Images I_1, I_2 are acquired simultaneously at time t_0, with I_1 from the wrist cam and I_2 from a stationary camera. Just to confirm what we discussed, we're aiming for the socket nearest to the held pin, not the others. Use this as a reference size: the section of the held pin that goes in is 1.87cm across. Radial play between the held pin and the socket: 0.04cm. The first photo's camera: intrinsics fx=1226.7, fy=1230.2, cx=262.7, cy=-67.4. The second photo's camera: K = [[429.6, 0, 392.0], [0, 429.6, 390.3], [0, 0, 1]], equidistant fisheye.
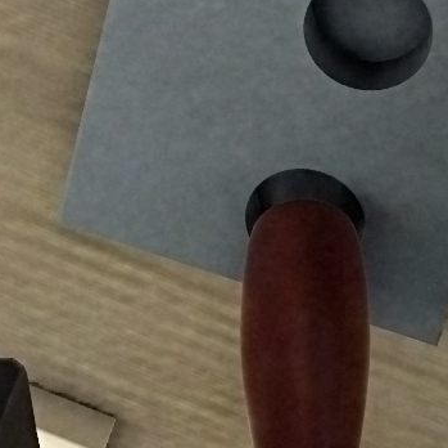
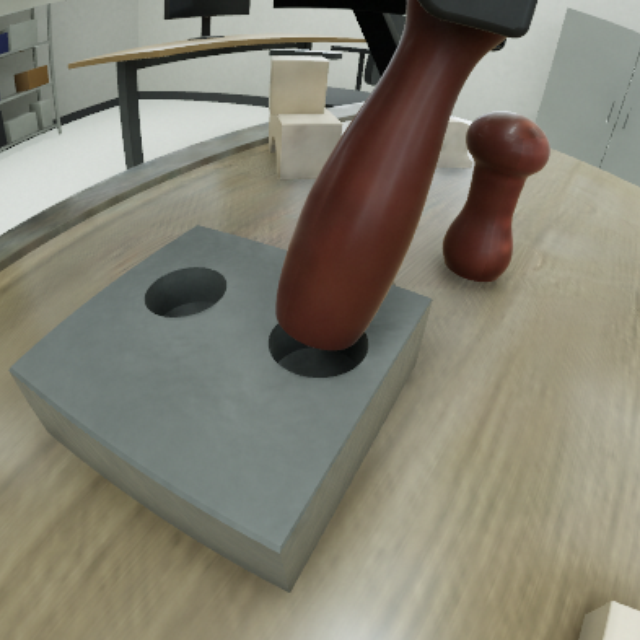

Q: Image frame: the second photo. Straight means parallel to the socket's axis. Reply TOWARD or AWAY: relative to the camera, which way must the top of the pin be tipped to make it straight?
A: TOWARD
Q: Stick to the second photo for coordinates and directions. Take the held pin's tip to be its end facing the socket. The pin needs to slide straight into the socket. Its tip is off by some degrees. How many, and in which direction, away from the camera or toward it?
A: 4 degrees, toward the camera.
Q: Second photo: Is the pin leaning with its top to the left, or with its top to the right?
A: Top to the right
